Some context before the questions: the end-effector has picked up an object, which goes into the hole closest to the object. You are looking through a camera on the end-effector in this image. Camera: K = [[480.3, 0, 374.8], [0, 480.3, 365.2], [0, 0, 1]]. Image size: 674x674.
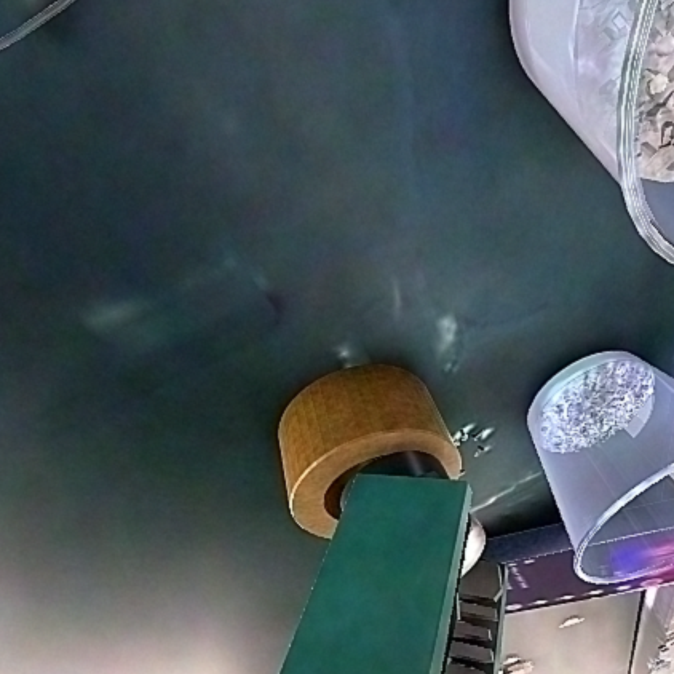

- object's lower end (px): (393, 488)
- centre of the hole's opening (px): (379, 491)
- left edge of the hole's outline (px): (325, 510)
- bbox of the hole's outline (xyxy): [323, 454, 432, 523]
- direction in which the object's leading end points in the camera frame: [-0.29, -0.57, 0.77]
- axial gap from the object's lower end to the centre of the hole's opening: 2 mm
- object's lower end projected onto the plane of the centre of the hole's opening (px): (390, 480)
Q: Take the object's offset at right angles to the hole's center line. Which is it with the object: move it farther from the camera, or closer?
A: Move it farther from the camera, 3 mm.
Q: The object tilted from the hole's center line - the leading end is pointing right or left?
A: left
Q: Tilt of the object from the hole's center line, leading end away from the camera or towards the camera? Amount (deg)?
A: 5° away
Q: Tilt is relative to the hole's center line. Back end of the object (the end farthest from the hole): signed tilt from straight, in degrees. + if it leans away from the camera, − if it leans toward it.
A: -5°
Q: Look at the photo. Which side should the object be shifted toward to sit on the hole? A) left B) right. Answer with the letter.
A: A
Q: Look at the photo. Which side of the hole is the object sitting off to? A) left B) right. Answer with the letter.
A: B
